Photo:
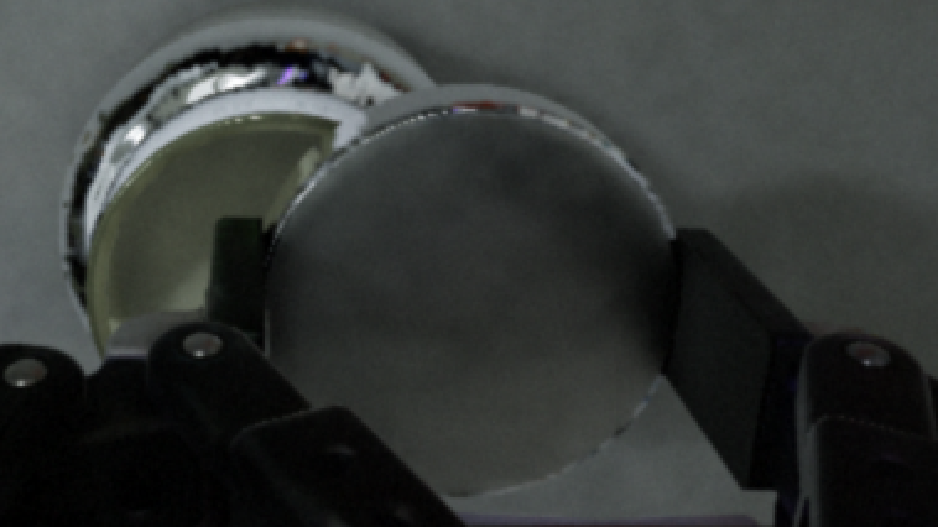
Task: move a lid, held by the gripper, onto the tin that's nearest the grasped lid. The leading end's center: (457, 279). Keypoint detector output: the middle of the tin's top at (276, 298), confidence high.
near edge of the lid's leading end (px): (424, 87)
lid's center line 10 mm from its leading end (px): (468, 307)
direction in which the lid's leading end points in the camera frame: [-0.02, -0.28, 0.96]
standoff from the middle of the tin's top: 0.7 mm
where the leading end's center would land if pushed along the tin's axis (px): (456, 277)
